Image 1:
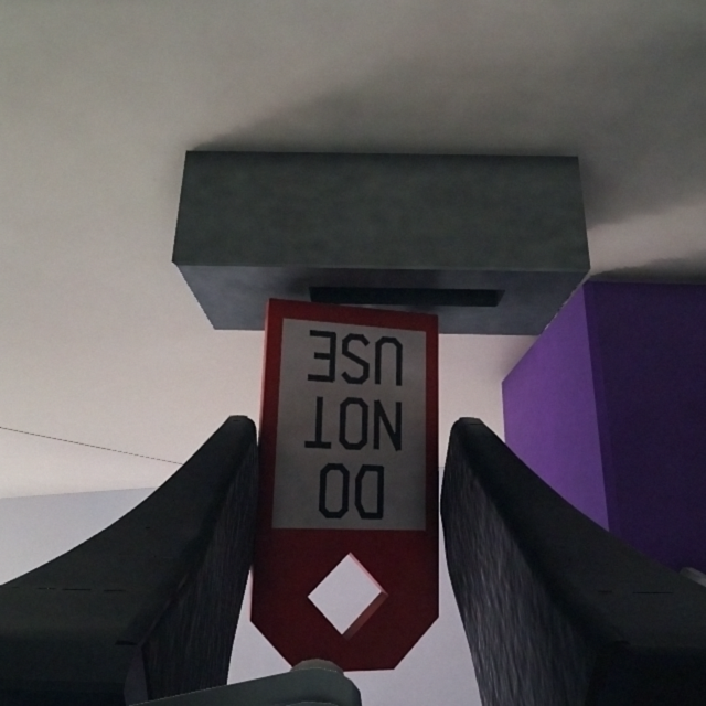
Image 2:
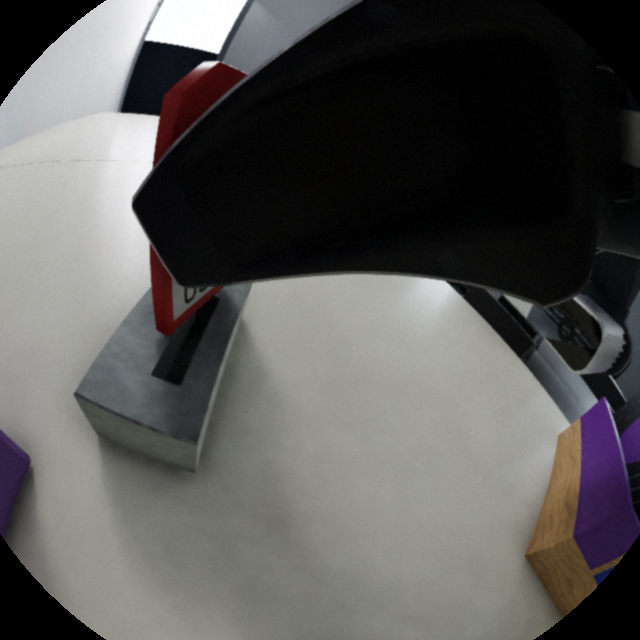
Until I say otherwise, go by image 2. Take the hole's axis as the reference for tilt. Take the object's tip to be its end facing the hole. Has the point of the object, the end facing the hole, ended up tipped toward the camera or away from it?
Toward the camera
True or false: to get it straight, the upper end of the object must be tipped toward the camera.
True
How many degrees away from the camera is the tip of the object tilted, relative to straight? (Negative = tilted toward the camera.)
-2°
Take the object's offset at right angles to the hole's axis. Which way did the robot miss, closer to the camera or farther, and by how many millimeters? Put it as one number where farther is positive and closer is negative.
+11 mm
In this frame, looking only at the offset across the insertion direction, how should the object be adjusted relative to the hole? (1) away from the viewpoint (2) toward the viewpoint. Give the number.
2
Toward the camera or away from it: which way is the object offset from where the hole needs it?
Away
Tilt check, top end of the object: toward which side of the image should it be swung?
Right
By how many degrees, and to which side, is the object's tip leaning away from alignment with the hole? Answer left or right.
6 degrees, right
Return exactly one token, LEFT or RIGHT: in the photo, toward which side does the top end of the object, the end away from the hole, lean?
LEFT
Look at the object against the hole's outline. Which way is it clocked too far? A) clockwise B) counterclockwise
A
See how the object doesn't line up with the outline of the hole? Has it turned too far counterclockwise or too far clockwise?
clockwise
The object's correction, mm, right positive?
-1 mm
